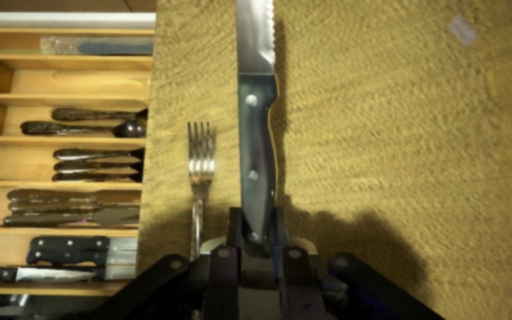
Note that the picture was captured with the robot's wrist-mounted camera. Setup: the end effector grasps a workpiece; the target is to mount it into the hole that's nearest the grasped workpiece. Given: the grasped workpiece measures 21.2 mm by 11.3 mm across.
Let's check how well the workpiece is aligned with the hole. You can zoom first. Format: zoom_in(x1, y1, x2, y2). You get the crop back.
zoom_in(120, 100, 340, 320)
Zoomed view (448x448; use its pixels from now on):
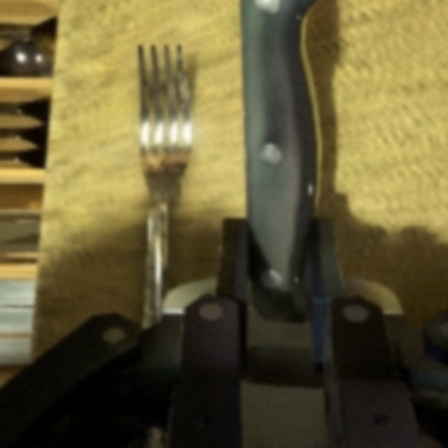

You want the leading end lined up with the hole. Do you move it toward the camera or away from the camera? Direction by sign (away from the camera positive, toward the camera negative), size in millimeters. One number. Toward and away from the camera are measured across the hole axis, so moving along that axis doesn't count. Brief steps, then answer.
Leading end at [287, 313], hole at [286, 365]
Gap along the axis ≈ 13.5 mm
Pushed straight in, it lands at [288, 349]
Its miss has a component of 16.8 px away from the camera
Scale that way ≈ 2.46 px/mm
Offset = 16.8 / 2.46 = 6.8 mm
So: -6.8

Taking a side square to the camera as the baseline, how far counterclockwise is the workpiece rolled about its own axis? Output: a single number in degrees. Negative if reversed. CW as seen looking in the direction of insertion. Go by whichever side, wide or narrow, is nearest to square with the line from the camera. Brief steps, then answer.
Across its leading end, its midline runs from [263, 311] to [311, 316]
Square to the camera, that would run from [263, 313] to [311, 313]
So it's rolled about 9° clockwise
So: -9

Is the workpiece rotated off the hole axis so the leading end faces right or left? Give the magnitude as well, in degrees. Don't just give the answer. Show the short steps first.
Leading end at [287, 313]
50 mm back along its center line: [285, 164]
If it were straight, that would be at [282, 163]
The difference has a component of 3.3 px right
At about 3.75 px/mm, that's 3.3 / 3.75 = 0.9 mm
Its back end leans asin(0.9 / 50) = 1° that way, so its leading end points left
So: left, 1°

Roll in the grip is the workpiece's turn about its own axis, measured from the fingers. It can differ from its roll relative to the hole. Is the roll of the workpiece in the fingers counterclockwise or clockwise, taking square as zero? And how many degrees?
clockwise, 11°

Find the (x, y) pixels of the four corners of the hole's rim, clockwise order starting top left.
[249, 343], [330, 349], [328, 390], [239, 382]

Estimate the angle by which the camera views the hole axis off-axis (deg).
45°
